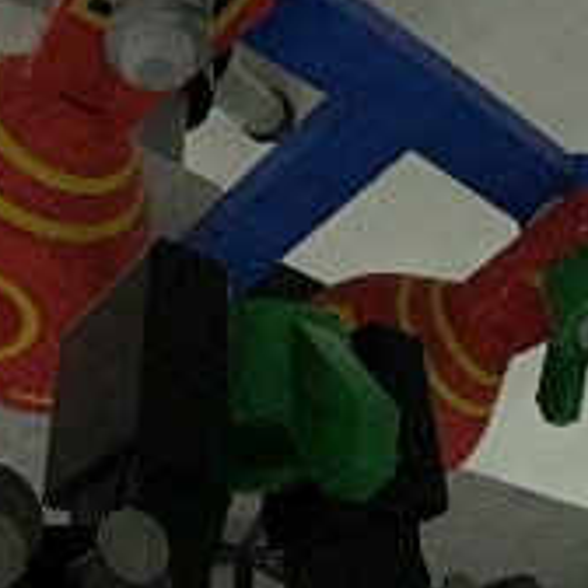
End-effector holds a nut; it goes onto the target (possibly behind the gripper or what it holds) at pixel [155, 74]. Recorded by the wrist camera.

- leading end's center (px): [253, 347]
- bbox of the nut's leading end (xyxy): [156, 294, 351, 392]
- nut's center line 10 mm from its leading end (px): [256, 447]
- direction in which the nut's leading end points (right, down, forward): [-0.01, -0.87, 0.50]
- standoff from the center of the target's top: 24.5 mm
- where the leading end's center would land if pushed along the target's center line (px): [250, 160]
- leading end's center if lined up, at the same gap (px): [139, 265]
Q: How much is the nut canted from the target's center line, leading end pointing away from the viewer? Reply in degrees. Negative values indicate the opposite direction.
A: -4.0
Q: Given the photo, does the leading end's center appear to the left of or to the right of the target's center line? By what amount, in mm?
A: 10.0 mm right
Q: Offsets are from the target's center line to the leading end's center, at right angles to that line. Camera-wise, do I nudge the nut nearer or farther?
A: nearer
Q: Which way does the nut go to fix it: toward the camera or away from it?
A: Toward the camera, 11.7 mm.
